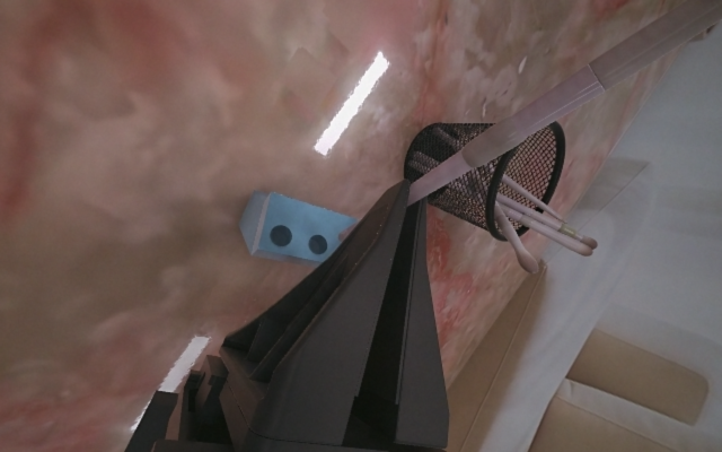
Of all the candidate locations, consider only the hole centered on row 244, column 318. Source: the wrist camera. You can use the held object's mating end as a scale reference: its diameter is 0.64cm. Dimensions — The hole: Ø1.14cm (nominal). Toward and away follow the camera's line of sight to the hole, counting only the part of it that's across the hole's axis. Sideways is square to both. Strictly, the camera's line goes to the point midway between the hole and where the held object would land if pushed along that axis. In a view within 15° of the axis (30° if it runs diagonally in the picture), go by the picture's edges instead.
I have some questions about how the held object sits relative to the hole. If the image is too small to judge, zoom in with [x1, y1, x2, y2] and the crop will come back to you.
[250, 170, 370, 290]
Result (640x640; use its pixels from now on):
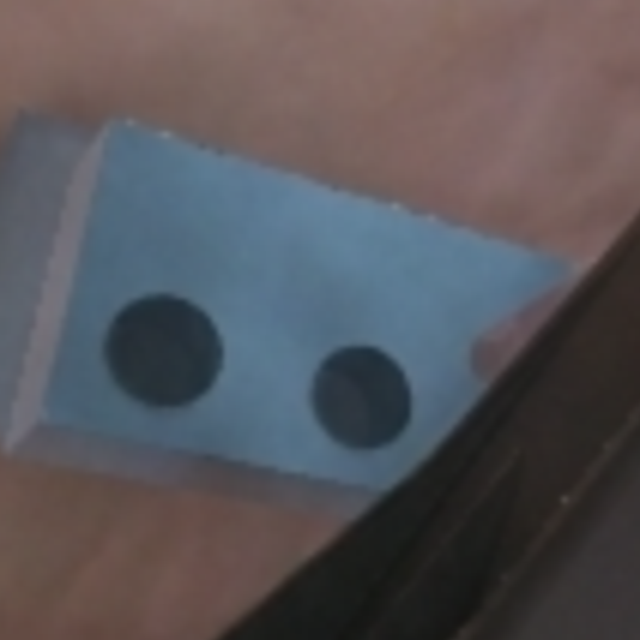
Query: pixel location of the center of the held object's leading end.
(484, 367)
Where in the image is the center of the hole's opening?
(362, 397)
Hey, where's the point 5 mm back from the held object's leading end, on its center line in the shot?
(510, 351)
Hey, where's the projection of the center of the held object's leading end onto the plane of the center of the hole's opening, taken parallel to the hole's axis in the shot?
(428, 392)
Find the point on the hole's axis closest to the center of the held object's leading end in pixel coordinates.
(415, 371)
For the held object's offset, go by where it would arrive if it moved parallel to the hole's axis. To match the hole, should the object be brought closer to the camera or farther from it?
Closer
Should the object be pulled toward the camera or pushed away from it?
pulled
